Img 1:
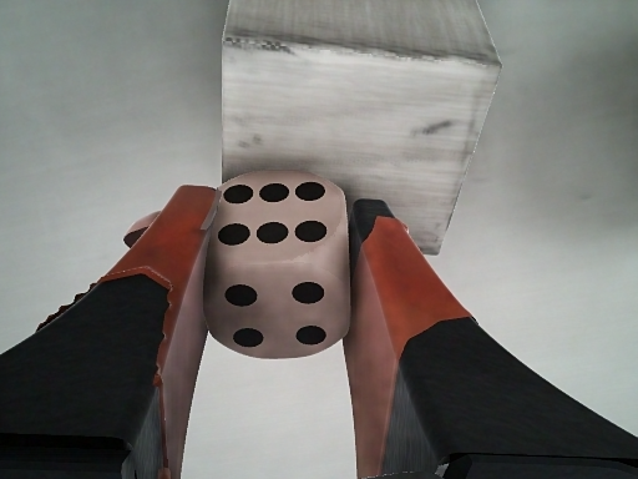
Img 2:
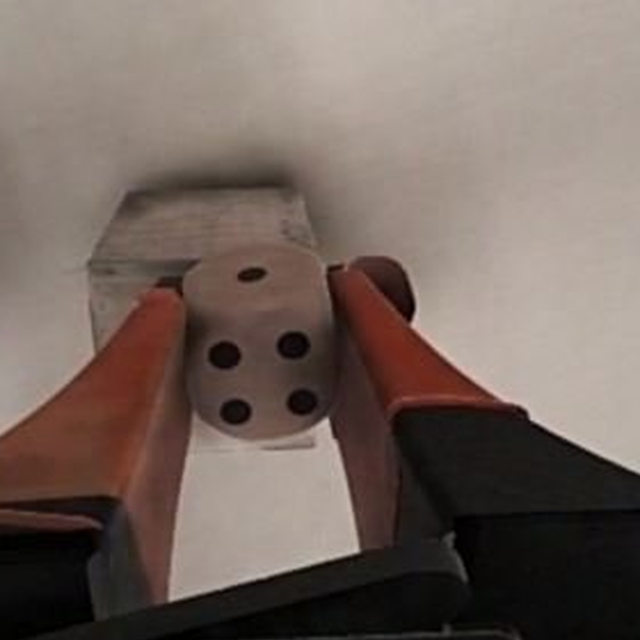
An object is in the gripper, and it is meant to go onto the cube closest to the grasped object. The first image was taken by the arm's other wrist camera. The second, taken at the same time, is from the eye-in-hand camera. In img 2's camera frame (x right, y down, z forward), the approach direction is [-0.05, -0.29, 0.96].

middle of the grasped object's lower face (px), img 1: (280, 218)
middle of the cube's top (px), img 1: (346, 165)
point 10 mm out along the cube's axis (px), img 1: (348, 199)
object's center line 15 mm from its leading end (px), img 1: (278, 270)
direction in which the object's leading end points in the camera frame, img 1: [-0.02, -0.68, 0.73]
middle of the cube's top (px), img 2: (206, 362)
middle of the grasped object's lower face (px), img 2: (260, 300)
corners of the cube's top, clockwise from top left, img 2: (82, 262), (320, 256), (316, 451), (102, 459)
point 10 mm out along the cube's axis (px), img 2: (204, 390)
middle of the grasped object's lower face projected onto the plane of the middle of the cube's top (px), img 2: (260, 299)
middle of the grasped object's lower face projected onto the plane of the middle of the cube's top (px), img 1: (280, 216)

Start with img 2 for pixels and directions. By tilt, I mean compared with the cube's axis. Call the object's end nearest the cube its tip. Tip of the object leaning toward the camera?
Yes

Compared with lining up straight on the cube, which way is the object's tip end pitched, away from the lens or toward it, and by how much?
Toward the lens, 2°

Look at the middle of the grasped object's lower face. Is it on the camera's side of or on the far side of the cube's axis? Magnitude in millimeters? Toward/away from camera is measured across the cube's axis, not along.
15.3 mm to the camera's side

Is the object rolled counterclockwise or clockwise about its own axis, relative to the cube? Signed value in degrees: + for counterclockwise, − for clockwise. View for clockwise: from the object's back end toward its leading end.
8

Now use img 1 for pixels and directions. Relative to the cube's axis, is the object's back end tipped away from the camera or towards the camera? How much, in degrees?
2 degrees towards

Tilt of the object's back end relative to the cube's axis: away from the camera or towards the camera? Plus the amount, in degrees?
2 degrees towards
